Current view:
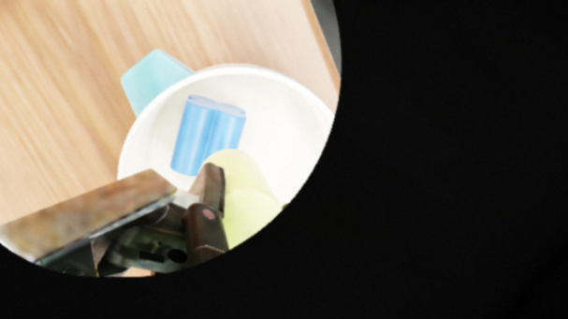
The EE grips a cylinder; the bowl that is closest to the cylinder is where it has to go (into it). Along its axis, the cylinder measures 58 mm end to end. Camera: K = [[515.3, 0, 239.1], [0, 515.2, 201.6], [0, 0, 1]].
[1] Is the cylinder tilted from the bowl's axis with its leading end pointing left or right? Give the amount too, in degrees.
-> left, 5.4 degrees

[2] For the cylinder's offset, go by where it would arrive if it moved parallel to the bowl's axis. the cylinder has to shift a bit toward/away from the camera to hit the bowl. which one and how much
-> away, 15.0 mm

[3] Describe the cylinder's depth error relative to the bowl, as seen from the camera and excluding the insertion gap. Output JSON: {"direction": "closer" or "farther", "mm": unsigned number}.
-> {"direction": "closer", "mm": 15.0}

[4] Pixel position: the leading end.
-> (229, 180)

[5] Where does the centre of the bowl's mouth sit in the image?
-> (236, 190)

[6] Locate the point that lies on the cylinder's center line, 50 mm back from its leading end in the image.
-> (242, 221)

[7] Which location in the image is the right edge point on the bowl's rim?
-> (350, 187)

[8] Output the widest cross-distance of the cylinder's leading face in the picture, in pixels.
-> 65 px

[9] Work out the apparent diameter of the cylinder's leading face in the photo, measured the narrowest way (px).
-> 61 px

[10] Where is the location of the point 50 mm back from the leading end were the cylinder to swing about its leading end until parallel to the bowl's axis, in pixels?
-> (229, 221)

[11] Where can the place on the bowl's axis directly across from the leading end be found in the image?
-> (237, 210)

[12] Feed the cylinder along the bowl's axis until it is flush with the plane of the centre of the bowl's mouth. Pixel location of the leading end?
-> (229, 162)
